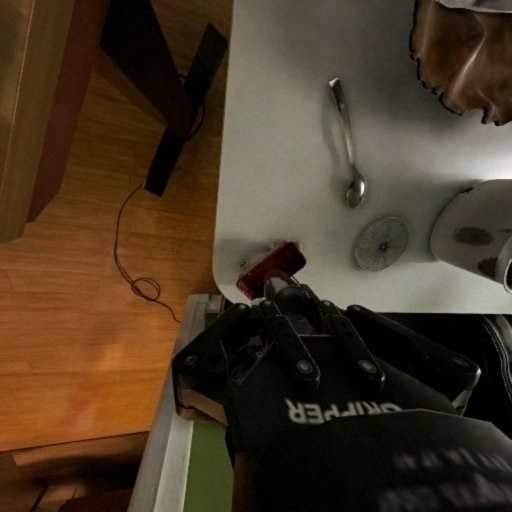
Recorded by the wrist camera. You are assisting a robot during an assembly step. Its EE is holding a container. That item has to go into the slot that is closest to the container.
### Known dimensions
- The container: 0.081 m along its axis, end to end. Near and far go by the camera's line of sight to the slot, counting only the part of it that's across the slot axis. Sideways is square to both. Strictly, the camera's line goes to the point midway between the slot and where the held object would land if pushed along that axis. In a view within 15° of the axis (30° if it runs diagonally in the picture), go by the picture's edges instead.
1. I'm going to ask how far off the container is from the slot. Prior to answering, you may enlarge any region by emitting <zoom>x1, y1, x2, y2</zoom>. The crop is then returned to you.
<zoom>180, 220, 330, 370</zoom>
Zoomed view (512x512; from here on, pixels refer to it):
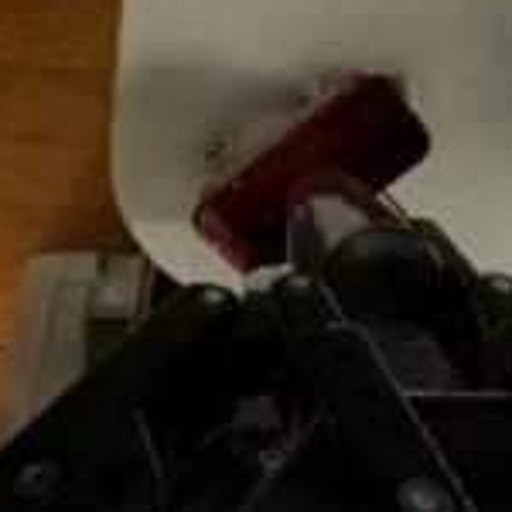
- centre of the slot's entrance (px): (313, 183)
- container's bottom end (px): (325, 207)
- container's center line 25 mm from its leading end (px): (338, 224)
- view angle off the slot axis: 34.2°
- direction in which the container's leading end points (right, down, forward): [-0.06, -0.09, 0.99]
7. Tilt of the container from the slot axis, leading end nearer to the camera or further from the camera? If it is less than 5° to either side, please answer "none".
further
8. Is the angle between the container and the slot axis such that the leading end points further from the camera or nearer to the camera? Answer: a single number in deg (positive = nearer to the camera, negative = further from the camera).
-20.2
